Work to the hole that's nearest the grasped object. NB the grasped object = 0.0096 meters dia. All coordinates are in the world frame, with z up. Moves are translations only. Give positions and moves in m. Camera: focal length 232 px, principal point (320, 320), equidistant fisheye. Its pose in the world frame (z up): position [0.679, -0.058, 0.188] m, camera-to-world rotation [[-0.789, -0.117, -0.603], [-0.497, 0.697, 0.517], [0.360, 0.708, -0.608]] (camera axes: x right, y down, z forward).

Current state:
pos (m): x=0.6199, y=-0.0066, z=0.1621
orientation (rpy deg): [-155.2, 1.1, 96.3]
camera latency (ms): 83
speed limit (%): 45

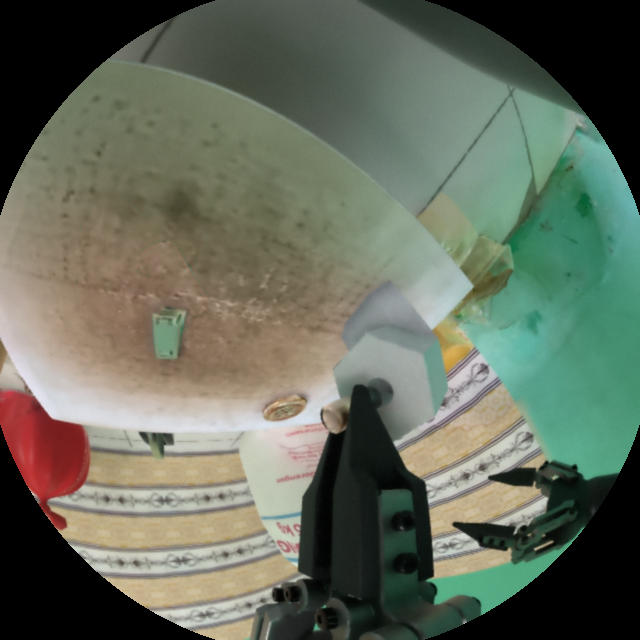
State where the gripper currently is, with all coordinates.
x=0.6199, y=-0.0066, z=0.1621
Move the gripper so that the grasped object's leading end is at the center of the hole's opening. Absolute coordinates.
x=0.6143, y=-0.0069, z=0.1604
